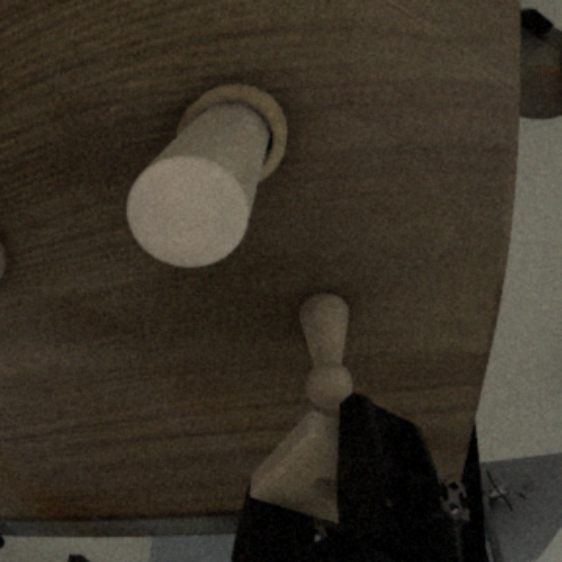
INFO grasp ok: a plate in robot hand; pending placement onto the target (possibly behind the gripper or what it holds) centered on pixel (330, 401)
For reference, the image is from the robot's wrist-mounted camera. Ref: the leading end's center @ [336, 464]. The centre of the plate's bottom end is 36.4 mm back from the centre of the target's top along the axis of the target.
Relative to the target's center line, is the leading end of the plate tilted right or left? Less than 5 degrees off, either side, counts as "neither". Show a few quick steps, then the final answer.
Leading end at [336, 464]
10 mm back along its center line: [336, 488]
If it were straight, that would be at [337, 488]
The difference has a component of 1.8 px left
At about 2.98 px/mm, that's 1.8 / 2.98 = 0.6 mm
Its tail end leans asin(0.6 / 10) = 3° that way, so its leading end points right
Final answer: neither

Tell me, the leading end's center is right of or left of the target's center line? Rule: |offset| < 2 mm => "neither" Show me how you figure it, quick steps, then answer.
Leading end at [336, 464], target at [330, 401]
Gap along the axis ≈ 36.4 mm
Pushed straight on, it lands at [330, 389]
Its miss has a component of 1.3 px right
Scale that way ≈ 2.47 px/mm
Offset = 1.3 / 2.47 = 0.5 mm
Final answer: neither

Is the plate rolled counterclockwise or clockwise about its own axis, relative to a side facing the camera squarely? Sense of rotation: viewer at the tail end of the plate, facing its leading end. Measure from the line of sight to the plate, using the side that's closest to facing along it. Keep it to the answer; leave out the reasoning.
clockwise

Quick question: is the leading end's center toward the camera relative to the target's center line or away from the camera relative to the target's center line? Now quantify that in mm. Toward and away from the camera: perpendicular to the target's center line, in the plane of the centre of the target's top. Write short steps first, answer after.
Leading end at [336, 464], target at [330, 401]
Gap along the axis ≈ 36.4 mm
Pushed straight on, it lands at [330, 389]
Its miss has a component of 11.3 px toward the camera
Scale that way ≈ 1.71 px/mm
Offset = 11.3 / 1.71 = 6.6 mm
Final answer: toward, 6.6 mm

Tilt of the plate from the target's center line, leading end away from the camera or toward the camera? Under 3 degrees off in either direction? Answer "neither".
neither

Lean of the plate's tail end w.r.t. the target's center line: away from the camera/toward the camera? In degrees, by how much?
away, 1 degree

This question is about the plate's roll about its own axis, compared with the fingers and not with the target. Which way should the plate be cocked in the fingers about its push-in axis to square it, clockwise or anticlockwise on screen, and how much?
clockwise, 6°

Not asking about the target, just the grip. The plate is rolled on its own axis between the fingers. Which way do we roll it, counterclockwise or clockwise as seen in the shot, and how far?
Clockwise, 6°
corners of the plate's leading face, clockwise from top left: [309, 406], [426, 453], [355, 506], [251, 473]
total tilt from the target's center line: 4 degrees
